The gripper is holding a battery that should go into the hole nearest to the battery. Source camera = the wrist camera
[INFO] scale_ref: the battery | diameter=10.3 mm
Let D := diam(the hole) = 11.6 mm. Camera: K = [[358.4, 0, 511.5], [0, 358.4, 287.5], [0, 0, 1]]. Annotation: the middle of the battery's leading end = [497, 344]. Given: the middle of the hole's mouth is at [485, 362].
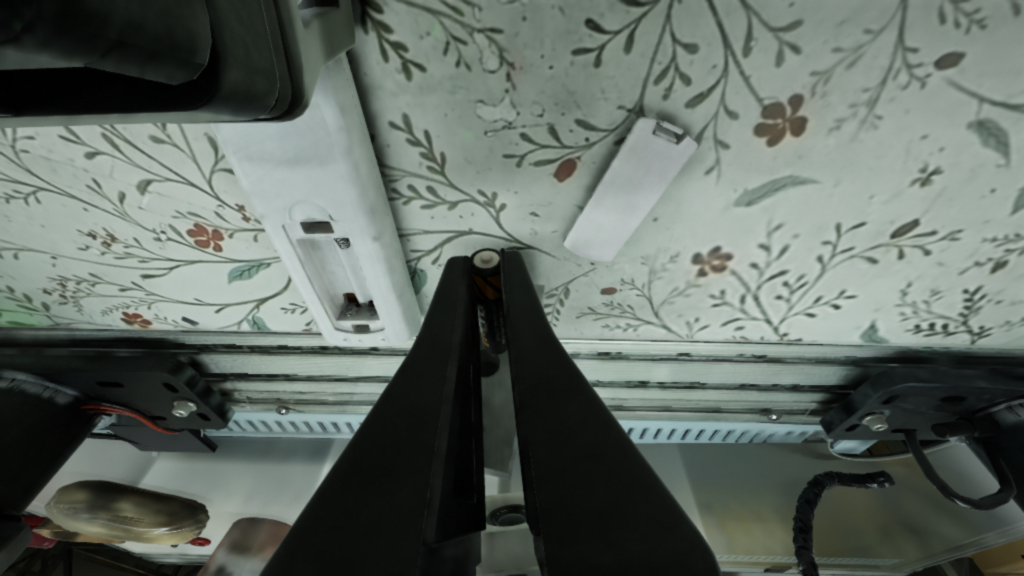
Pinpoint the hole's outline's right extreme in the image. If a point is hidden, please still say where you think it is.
[499, 359]

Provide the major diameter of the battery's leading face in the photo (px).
28 px

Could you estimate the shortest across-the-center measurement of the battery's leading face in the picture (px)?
23 px

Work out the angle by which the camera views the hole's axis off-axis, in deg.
23 deg

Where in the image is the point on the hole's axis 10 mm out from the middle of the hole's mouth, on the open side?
[482, 352]

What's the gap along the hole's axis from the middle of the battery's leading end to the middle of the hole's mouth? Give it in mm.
9.2 mm

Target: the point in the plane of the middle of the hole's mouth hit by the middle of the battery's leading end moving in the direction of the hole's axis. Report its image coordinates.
[498, 353]

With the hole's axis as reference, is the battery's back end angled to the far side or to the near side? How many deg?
Far side, 8 deg

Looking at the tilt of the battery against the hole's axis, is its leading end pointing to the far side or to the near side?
Near side

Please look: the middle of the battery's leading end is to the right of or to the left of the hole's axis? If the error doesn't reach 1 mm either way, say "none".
Right

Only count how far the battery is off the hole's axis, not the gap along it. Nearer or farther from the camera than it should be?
farther

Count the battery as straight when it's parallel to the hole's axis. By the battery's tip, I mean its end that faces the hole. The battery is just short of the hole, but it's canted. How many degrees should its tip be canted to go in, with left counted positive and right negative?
-2°

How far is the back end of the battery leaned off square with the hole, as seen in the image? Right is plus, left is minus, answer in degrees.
2°

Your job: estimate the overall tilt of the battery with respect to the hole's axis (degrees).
9 deg
